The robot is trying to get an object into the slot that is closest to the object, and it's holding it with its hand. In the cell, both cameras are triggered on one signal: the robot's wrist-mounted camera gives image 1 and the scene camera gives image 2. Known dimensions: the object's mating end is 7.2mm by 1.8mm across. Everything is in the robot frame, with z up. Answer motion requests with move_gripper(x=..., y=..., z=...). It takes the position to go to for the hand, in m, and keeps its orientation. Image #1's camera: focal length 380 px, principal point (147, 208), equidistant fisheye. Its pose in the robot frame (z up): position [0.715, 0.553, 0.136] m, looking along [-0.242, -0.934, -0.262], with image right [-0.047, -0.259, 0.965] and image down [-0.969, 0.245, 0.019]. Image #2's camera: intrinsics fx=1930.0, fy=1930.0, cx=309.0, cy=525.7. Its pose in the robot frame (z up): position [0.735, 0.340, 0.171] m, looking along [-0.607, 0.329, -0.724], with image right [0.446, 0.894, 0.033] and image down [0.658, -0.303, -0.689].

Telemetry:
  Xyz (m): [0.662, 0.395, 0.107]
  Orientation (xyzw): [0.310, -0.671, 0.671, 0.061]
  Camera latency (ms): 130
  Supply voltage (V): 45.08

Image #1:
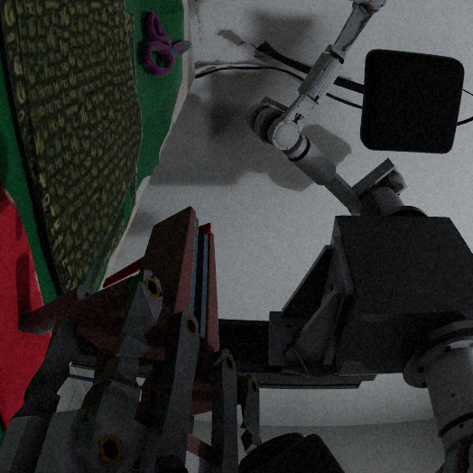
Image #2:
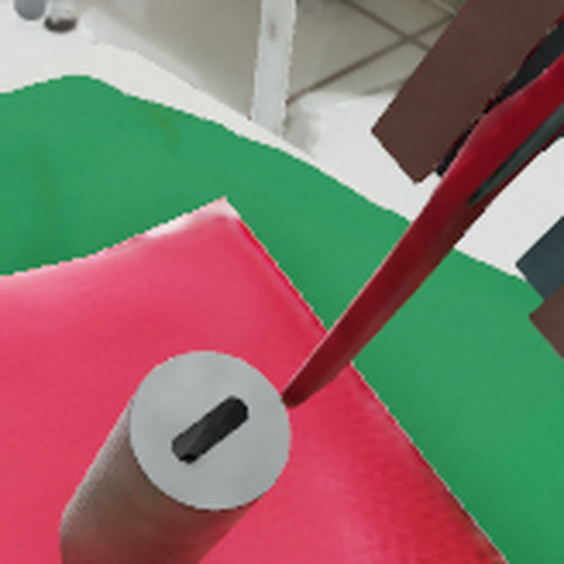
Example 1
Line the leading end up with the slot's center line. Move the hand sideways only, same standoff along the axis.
move_gripper(x=0.660, y=0.391, z=0.108)
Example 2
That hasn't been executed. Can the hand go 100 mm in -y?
move_gripper(x=0.662, y=0.295, z=0.107)
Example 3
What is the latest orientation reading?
[0.310, -0.671, 0.671, 0.061]
